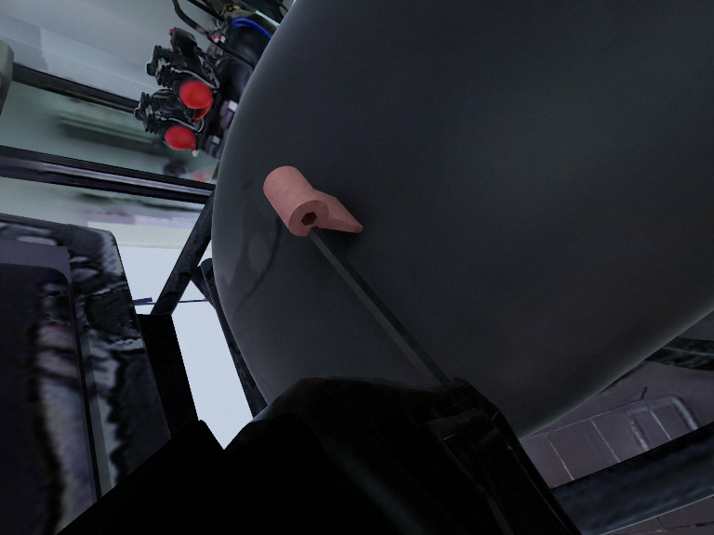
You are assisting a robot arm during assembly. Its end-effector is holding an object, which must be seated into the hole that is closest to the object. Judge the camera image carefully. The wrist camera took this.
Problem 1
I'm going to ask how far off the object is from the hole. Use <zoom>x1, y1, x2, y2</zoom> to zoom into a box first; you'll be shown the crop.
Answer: <zoom>270, 180, 370, 280</zoom>
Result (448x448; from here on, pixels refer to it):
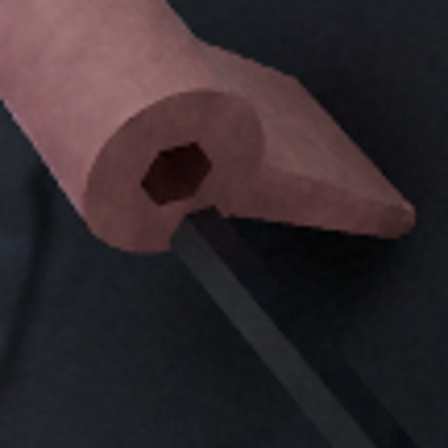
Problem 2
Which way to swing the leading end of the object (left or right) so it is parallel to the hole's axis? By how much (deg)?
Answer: 2° right
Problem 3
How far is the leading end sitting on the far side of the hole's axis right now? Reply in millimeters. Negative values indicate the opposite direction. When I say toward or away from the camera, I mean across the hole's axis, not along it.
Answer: 2.4
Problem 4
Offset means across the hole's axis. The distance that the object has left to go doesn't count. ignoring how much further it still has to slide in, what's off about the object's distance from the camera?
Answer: it's too far
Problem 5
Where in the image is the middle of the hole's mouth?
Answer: (176, 174)
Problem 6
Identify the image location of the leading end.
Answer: (197, 232)
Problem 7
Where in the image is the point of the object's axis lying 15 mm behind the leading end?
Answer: (293, 349)
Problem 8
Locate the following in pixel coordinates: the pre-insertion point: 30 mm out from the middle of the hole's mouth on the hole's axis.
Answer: (364, 424)
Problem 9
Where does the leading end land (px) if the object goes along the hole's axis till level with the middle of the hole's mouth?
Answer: (174, 201)
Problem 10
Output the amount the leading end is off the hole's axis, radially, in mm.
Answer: 2.8
